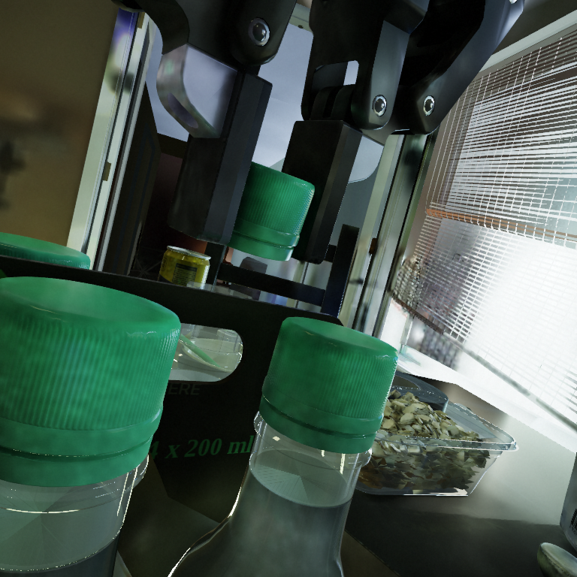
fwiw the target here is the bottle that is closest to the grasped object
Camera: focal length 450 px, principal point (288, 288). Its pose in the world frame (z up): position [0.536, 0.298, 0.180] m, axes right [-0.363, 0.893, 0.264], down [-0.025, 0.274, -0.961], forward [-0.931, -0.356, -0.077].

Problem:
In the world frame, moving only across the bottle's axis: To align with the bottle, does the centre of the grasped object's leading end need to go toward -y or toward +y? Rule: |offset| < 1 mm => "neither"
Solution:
-y
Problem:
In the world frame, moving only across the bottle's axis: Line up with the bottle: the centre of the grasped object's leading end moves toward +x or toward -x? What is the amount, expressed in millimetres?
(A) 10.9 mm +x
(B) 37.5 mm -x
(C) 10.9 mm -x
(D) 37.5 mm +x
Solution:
C
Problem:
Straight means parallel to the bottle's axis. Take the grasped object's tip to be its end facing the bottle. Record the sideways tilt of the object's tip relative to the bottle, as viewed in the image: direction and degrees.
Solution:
Left, 3°
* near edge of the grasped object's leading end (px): (243, 252)
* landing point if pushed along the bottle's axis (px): (230, 299)
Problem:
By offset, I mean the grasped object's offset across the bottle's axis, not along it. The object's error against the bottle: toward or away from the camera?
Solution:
Toward
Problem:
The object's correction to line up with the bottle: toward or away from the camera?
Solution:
Away
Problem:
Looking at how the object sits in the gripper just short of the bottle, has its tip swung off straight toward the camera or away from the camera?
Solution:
Its tip has swung 9° away from the camera.
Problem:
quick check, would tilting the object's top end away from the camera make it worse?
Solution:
no
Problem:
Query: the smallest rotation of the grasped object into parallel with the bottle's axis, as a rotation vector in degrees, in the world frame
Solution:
[7, -6, 0]
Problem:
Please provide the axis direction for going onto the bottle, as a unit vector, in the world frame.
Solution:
[0.00, 0.00, -1.00]
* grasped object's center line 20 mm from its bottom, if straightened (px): (264, 170)
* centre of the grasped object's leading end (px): (245, 244)
